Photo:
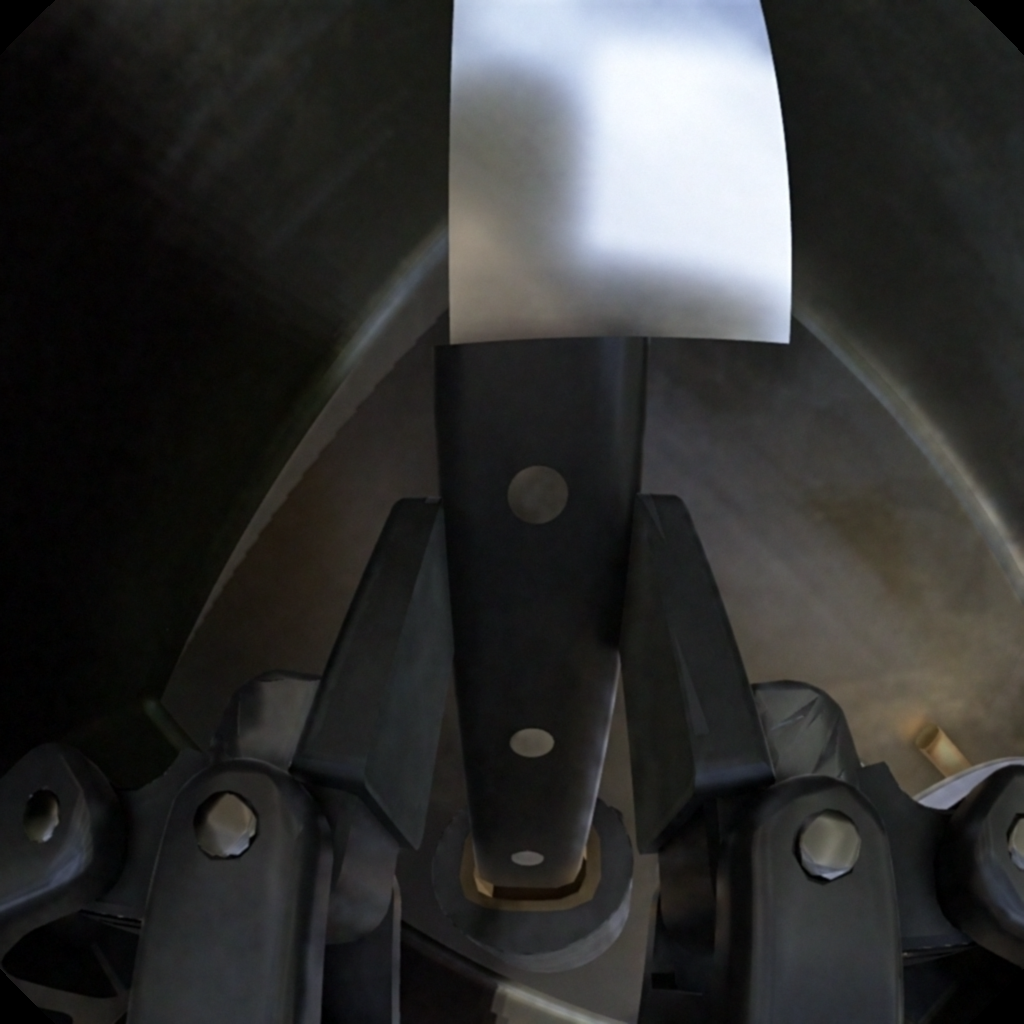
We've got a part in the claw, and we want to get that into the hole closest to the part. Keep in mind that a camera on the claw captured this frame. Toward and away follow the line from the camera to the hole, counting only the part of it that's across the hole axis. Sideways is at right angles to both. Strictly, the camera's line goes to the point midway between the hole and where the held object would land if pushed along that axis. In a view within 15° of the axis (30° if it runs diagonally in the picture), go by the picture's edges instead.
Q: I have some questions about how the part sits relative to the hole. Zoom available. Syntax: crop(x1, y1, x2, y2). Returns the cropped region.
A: crop(330, 520, 740, 930)
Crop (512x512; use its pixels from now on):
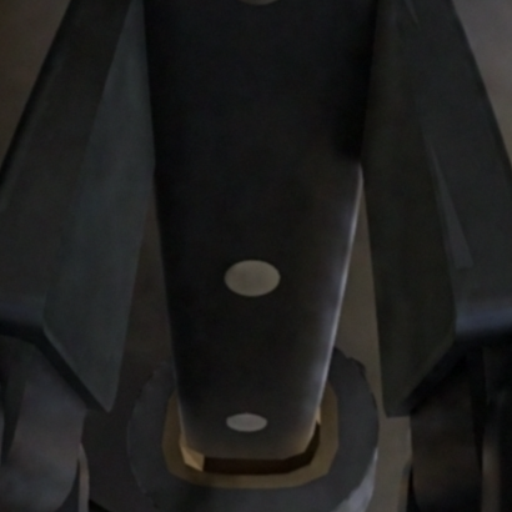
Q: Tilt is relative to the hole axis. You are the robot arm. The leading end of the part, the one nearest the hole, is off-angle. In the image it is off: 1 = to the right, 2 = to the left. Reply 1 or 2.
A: 2
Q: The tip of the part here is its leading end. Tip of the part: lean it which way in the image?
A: Right
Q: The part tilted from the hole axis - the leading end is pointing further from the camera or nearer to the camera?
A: Nearer
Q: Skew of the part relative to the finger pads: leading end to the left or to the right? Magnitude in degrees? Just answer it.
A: 0°
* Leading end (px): [248, 418]
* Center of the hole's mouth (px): [249, 425]
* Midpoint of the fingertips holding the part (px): [260, 44]
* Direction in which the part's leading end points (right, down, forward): [0.02, 0.93, 0.35]
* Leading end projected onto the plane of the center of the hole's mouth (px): [251, 424]
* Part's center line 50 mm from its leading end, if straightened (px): [195, 296]
